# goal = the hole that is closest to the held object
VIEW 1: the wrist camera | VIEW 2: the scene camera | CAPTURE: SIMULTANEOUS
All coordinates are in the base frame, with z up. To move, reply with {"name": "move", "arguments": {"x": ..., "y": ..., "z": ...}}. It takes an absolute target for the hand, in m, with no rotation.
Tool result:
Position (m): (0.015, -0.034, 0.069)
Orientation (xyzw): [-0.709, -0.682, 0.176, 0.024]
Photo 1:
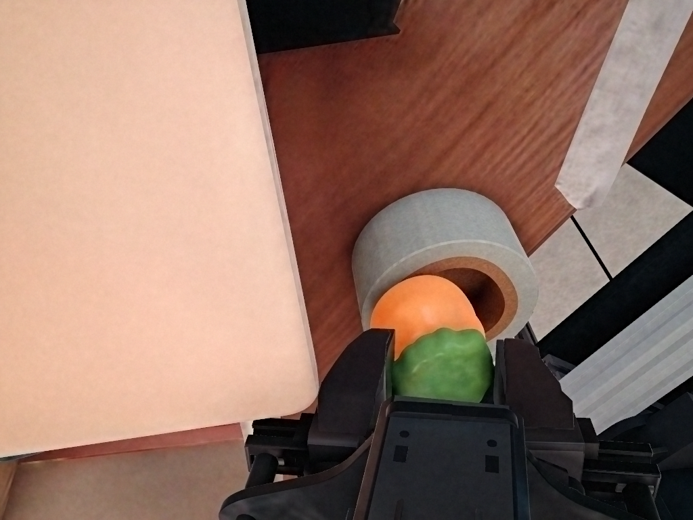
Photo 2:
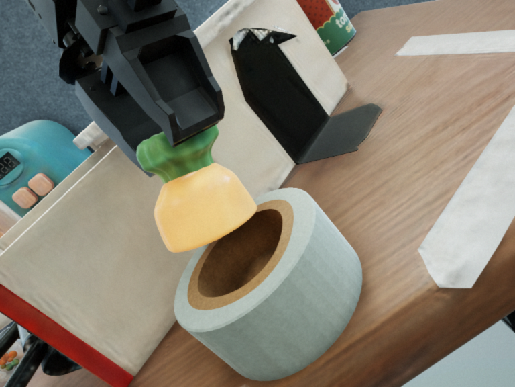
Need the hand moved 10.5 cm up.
{"name": "move", "arguments": {"x": 0.015, "y": -0.034, "z": 0.174}}
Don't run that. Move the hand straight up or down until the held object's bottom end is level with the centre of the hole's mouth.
{"name": "move", "arguments": {"x": 0.015, "y": -0.034, "z": 0.061}}
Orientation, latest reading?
[-0.709, -0.682, 0.176, 0.024]
